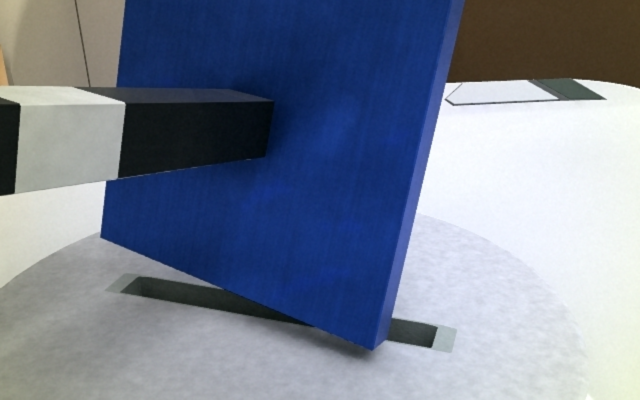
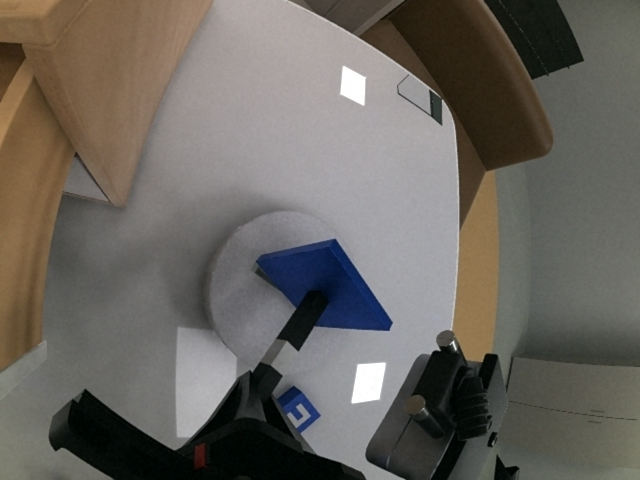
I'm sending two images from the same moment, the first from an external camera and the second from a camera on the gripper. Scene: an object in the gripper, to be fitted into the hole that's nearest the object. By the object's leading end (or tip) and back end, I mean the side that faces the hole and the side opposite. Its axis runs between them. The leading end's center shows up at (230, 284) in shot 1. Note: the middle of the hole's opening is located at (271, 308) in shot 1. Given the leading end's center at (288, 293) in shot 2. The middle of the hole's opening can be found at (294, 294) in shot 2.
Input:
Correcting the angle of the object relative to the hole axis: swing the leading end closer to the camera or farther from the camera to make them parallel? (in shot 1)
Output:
Farther
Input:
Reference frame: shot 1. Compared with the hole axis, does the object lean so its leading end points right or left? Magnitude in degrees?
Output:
Left, 12°
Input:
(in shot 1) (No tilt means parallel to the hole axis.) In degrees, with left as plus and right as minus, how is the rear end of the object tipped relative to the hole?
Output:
-12°
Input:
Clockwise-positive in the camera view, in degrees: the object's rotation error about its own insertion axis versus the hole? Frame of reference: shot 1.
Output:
11°
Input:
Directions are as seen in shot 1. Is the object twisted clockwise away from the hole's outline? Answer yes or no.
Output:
Yes
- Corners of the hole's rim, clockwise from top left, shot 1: (119, 292), (139, 275), (438, 325), (431, 348)
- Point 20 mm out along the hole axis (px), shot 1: (267, 231)
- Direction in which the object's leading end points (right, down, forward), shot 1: [-0.18, 0.95, 0.25]
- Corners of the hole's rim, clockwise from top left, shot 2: (260, 263), (329, 312), (324, 321), (254, 272)
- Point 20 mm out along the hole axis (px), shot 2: (305, 296)
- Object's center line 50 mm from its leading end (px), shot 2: (334, 291)
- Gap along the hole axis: 7 mm
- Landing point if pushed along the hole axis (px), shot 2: (284, 292)
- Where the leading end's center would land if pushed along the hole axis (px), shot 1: (232, 310)
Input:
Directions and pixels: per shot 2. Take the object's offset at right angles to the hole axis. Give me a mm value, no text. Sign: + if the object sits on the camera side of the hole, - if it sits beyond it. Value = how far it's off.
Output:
9
